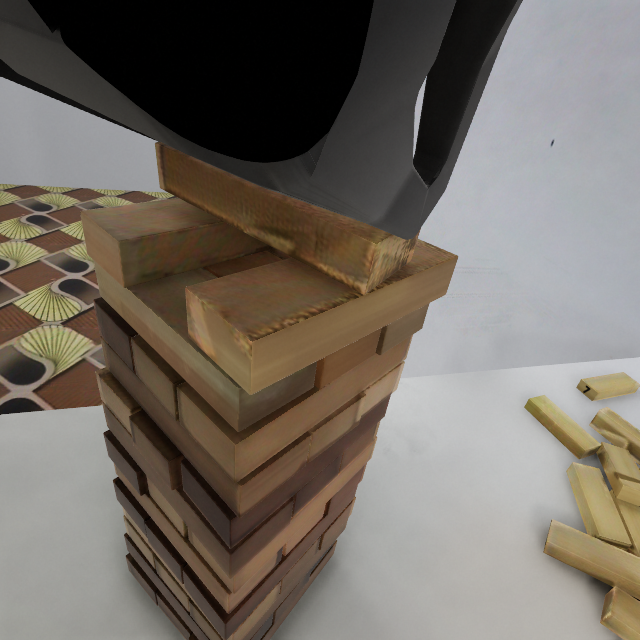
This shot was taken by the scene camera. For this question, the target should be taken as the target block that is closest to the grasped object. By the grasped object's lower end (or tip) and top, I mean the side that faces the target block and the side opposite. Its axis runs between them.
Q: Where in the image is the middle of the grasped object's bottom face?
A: [277, 222]

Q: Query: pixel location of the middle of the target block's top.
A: [269, 276]

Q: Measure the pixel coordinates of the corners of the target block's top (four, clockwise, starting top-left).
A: [207, 266], [268, 249], [331, 285], [269, 309]

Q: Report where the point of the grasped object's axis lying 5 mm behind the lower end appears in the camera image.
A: [279, 204]

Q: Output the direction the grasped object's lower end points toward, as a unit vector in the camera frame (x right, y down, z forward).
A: [-0.14, 0.78, 0.61]

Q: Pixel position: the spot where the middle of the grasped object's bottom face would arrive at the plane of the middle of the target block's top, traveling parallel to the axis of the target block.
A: [273, 275]

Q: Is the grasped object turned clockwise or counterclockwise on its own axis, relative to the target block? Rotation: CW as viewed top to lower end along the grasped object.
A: Counterclockwise

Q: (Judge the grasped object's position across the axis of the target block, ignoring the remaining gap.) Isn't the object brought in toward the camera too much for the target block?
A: No

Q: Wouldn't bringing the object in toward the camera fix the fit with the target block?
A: Yes

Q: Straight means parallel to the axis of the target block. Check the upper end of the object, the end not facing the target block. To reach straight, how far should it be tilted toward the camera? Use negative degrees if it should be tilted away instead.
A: -5°

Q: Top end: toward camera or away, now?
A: toward
